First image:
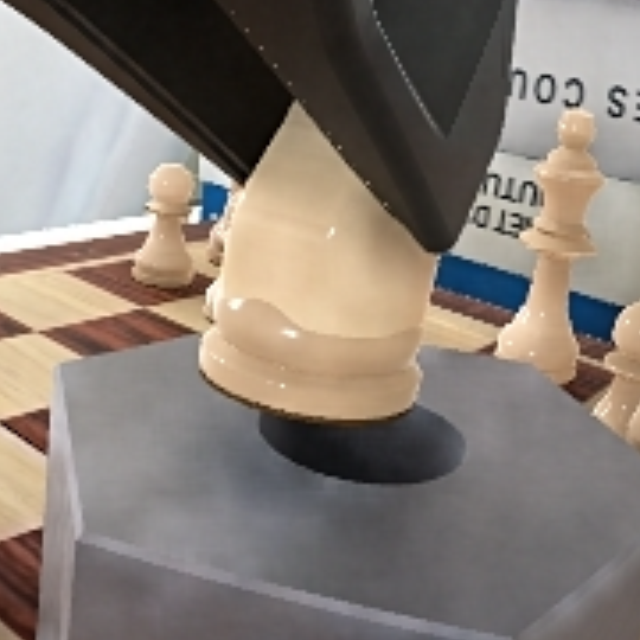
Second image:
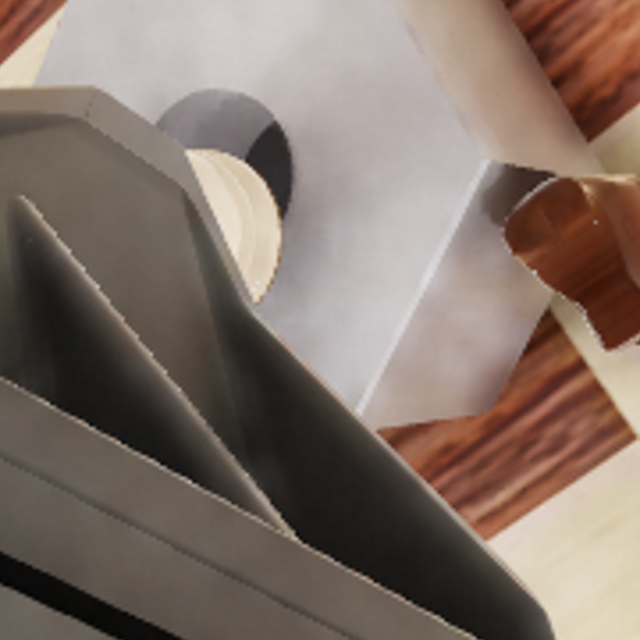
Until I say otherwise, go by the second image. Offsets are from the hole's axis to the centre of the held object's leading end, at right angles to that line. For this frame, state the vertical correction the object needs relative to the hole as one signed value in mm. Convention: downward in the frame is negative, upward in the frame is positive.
+6.5 mm
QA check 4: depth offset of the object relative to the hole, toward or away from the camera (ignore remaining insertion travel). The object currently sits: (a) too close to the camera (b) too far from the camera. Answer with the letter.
a
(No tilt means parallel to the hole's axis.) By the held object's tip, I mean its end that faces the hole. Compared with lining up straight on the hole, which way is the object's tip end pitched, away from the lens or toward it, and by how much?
Toward the lens, 3.9°
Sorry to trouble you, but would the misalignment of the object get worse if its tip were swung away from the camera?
No
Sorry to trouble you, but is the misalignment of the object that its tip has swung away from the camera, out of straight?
No
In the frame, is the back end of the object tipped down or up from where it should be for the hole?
up
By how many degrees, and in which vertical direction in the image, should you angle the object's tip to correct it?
3.1° up
